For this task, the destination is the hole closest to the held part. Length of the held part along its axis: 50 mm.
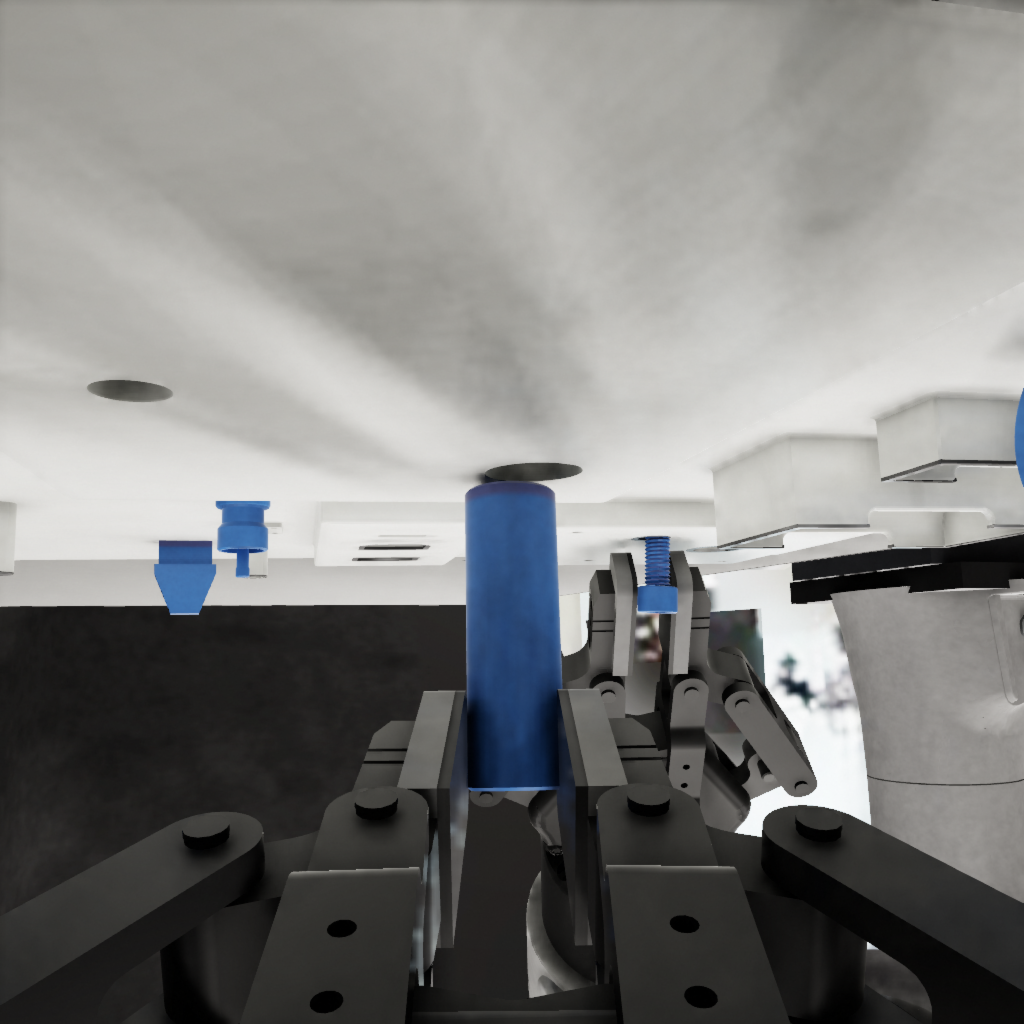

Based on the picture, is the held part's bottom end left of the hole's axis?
Yes

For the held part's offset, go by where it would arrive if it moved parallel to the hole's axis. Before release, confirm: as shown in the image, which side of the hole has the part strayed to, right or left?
Left

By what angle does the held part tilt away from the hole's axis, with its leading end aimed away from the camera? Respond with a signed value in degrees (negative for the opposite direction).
+6

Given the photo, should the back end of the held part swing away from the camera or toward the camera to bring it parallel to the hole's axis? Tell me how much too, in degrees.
Away, 6°

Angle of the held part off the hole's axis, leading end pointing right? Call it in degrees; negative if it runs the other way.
+1

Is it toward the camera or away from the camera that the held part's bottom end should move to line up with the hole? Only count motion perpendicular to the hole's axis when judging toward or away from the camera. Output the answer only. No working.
Toward

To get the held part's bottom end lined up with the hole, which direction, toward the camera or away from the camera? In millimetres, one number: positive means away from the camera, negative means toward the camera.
-3

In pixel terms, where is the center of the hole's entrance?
(534, 472)

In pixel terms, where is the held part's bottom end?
(510, 493)

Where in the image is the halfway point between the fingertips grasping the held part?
(512, 764)

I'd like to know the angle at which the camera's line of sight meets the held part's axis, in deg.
74°

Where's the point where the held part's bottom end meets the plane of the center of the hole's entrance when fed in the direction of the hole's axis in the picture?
(509, 477)

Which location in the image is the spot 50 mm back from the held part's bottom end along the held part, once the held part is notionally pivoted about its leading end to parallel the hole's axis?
(519, 785)

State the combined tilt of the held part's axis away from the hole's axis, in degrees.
6°
